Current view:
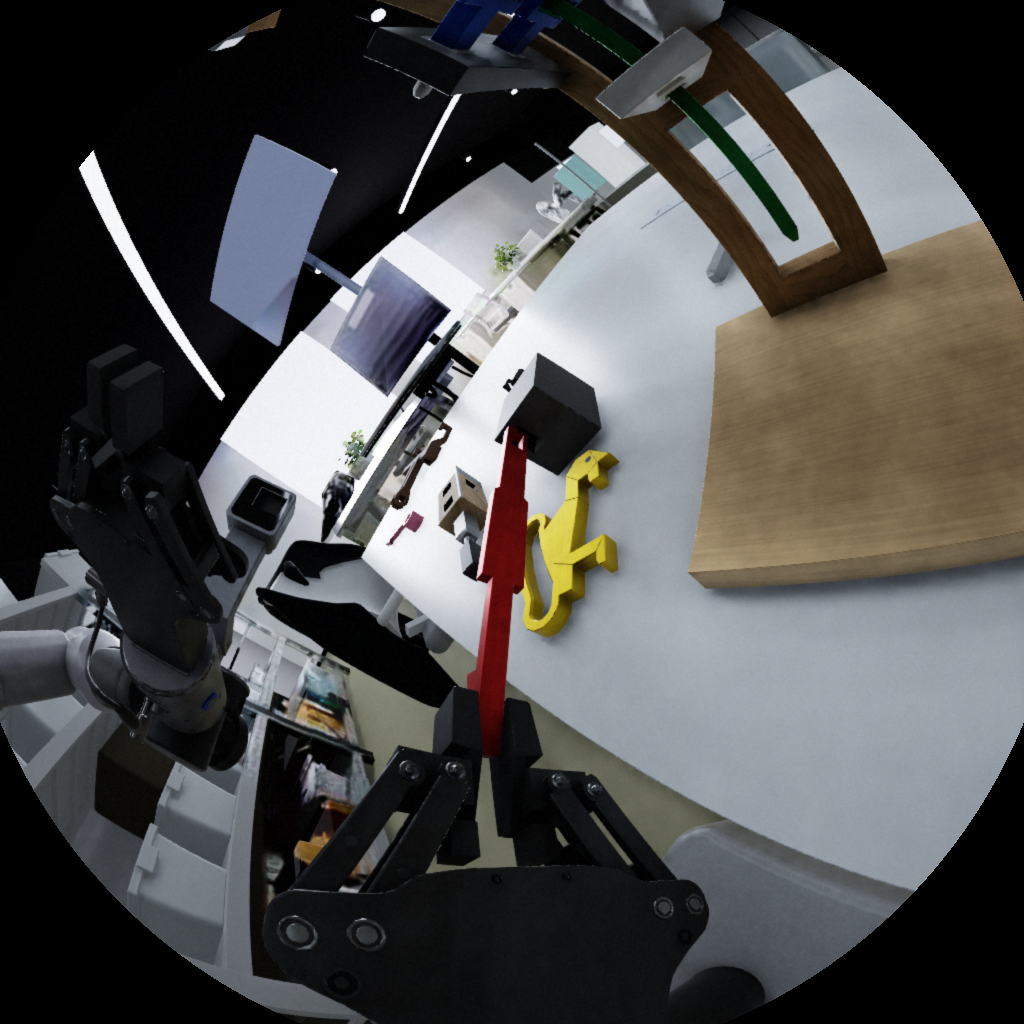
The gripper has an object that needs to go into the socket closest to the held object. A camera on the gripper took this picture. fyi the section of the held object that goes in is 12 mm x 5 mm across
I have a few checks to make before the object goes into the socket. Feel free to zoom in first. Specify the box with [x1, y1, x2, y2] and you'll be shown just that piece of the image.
[470, 380, 570, 480]
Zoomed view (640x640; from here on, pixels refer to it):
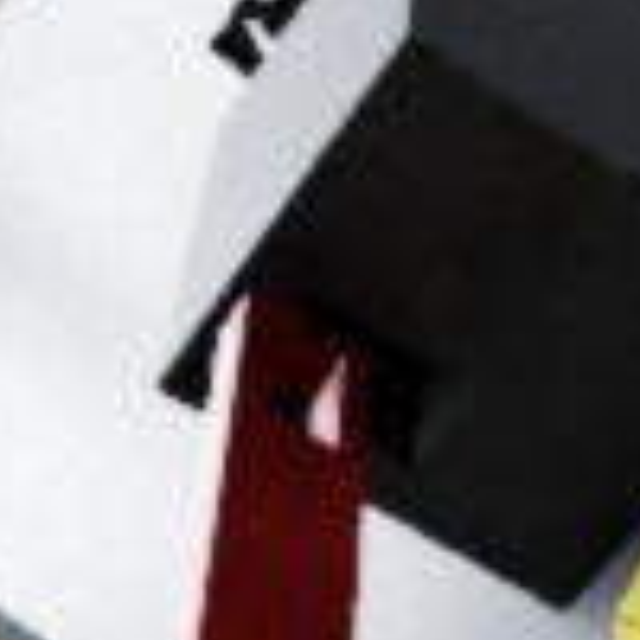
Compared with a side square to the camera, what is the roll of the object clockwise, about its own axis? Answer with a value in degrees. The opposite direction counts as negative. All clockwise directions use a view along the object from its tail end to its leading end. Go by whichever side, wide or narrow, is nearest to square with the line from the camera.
23.1
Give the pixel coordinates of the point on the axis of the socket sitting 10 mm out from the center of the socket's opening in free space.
(351, 447)
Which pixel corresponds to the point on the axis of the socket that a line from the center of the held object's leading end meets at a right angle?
(358, 395)
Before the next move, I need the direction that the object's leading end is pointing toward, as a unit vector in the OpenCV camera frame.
[0.06, -0.67, 0.74]
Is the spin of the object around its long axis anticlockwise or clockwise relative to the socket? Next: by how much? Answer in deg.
Anticlockwise, 3.0°
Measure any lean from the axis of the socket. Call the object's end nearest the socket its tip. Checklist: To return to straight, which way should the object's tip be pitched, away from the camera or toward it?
The tip should be pitched 1.7° toward the camera.
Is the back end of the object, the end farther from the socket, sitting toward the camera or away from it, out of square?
Toward the camera
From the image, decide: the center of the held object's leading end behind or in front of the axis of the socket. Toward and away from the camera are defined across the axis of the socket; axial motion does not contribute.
In front
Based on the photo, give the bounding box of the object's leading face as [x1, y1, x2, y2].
[237, 282, 359, 361]
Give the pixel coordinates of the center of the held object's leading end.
(298, 322)
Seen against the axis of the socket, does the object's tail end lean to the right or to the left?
Right
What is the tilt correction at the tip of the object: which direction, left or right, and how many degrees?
Right, 1.7°
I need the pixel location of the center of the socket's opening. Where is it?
(359, 382)
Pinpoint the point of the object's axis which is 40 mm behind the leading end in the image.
(268, 604)
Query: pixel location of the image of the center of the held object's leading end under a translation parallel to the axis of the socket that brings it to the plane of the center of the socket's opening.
(300, 310)
